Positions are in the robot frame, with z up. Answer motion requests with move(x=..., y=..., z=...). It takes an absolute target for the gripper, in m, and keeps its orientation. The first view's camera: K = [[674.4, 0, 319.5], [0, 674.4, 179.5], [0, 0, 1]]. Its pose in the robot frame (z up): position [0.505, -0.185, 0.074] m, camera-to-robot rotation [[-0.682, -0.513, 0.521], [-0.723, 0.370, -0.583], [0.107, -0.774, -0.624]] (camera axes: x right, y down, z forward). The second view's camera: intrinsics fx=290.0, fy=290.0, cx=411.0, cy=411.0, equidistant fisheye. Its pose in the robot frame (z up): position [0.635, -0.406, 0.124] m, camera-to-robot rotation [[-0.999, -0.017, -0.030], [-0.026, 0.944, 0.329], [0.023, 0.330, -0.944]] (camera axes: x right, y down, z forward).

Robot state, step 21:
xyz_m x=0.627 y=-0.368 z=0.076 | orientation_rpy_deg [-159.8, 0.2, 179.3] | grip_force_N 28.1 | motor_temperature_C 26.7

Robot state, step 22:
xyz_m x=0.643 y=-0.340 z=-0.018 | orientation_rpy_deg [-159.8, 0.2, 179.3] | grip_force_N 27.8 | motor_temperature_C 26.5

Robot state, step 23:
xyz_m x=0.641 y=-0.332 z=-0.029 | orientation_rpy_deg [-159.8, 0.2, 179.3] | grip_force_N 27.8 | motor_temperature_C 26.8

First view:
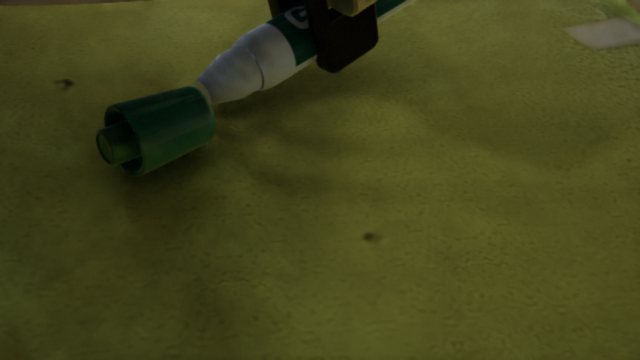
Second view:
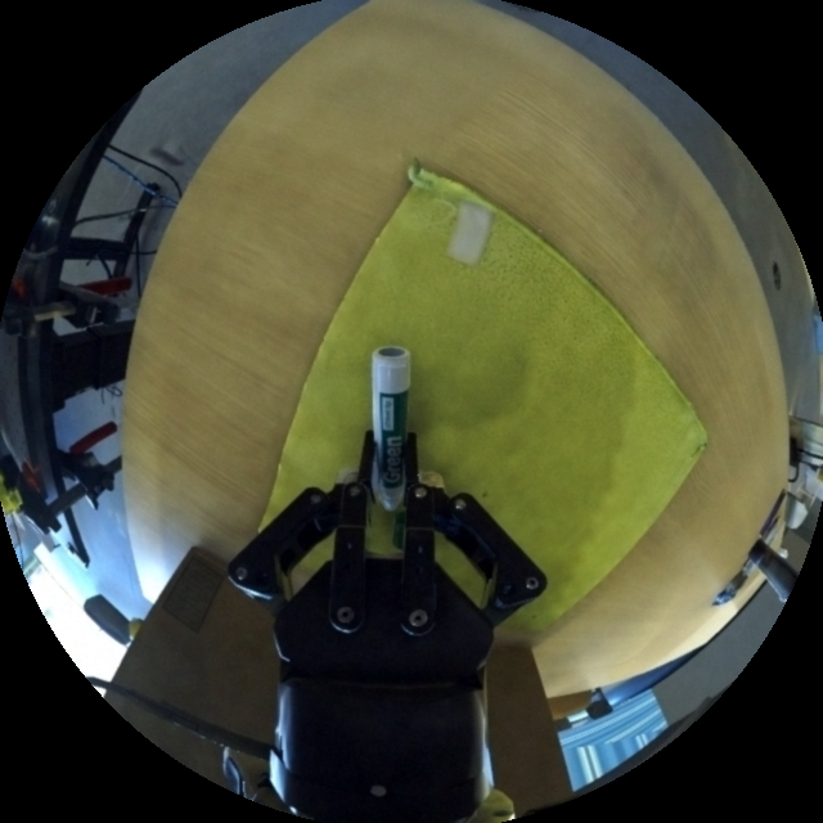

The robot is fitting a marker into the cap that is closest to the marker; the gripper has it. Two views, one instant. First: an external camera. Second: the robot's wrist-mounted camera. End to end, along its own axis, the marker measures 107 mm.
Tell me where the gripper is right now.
x=0.641 y=-0.332 z=-0.029

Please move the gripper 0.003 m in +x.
move(x=0.644, y=-0.332, z=-0.029)

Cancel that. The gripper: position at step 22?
x=0.643 y=-0.340 z=-0.018
